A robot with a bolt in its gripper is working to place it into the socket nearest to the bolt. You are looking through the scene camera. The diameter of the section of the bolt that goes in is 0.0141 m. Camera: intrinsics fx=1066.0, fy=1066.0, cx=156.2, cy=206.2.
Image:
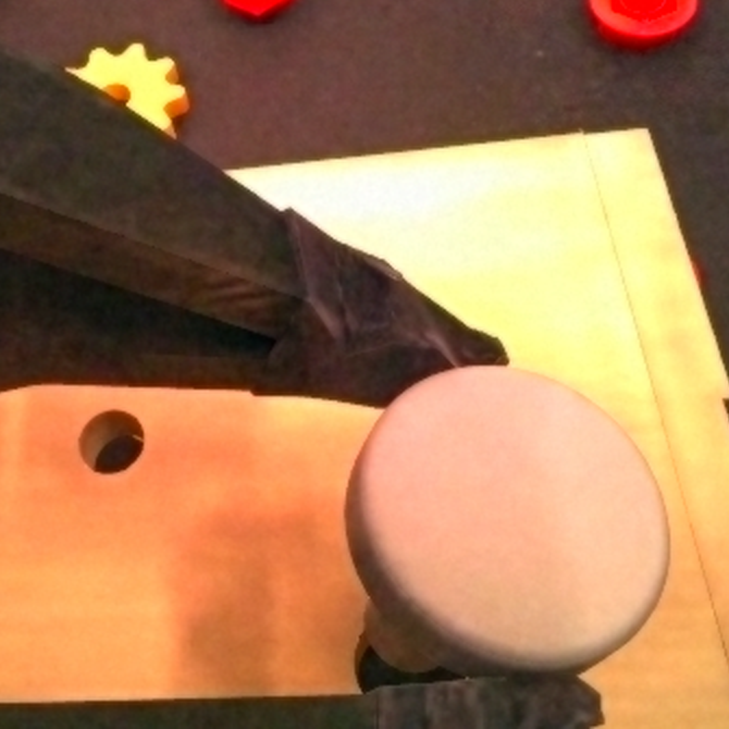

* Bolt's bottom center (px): [408, 624]
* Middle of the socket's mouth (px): [409, 666]
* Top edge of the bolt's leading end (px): [403, 578]
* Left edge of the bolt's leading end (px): [363, 624]
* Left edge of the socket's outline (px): [354, 668]
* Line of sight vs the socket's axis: 11.6 degrees
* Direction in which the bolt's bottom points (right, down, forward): [-0.01, 0.56, 0.83]
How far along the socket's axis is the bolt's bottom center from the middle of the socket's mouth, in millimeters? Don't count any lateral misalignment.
Can't tell exactly when looking along the axis: probably 0 to 16 mm. A look from the side would settle it.
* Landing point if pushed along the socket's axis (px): [409, 628]
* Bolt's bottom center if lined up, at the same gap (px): [409, 663]
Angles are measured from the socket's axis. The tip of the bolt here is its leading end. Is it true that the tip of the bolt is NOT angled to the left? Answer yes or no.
no
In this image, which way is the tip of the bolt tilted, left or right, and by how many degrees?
Left, 12.0 degrees
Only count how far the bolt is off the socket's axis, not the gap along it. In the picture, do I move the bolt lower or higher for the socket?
Move it lower in the picture.
